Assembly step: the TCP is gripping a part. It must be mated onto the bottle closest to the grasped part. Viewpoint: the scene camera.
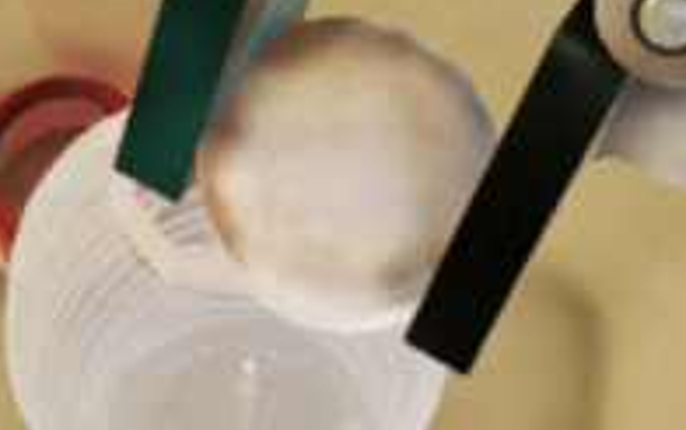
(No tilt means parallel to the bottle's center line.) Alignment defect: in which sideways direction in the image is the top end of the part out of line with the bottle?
Left

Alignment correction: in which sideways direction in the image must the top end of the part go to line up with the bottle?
Right

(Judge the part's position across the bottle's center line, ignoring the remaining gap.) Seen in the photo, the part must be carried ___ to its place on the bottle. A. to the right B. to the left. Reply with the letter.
B

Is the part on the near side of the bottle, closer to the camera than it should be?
Yes

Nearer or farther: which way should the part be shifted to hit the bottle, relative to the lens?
Farther

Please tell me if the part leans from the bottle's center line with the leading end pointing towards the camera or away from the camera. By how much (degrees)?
Away, 3°

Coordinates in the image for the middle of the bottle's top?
x=219, y=161

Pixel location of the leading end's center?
x=347, y=195

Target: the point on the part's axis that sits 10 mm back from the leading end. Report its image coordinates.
x=348, y=164

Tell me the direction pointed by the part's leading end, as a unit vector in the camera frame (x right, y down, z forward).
[-0.02, 0.35, 0.94]

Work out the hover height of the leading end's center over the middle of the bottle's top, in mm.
3.7 mm

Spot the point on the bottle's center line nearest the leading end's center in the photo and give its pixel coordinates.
x=219, y=148

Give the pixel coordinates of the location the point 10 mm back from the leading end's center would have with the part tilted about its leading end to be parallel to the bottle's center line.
x=353, y=159

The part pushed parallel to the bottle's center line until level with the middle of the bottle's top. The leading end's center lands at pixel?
x=345, y=207
